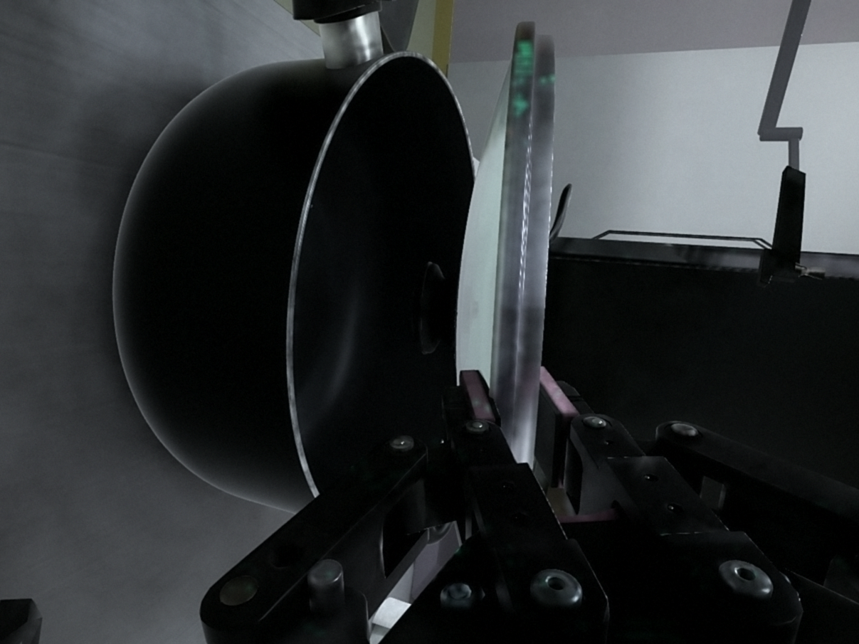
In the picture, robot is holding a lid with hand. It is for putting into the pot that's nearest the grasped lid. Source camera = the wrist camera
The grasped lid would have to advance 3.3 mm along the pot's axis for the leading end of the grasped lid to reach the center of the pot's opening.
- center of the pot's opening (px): (419, 304)
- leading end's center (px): (413, 308)
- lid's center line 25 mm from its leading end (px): (461, 310)
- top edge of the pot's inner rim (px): (444, 80)
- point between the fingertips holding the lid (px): (499, 395)
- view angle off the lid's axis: 79.1°
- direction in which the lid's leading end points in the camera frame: [-0.98, -0.06, 0.17]
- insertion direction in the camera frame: [-0.93, -0.13, 0.33]
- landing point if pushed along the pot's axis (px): (407, 307)
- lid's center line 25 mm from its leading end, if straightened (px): (459, 313)

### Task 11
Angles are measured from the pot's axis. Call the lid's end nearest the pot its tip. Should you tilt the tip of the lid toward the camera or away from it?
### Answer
away

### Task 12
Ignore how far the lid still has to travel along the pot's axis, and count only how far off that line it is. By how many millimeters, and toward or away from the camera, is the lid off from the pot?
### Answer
18 mm toward the camera.

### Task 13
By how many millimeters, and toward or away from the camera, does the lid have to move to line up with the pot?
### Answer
18 mm away from the camera.

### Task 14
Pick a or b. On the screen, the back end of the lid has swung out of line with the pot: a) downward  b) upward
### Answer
b

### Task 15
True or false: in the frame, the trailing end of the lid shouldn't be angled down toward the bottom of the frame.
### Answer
False

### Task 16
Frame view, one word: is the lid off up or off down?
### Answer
down

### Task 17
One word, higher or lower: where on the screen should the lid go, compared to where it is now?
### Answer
higher
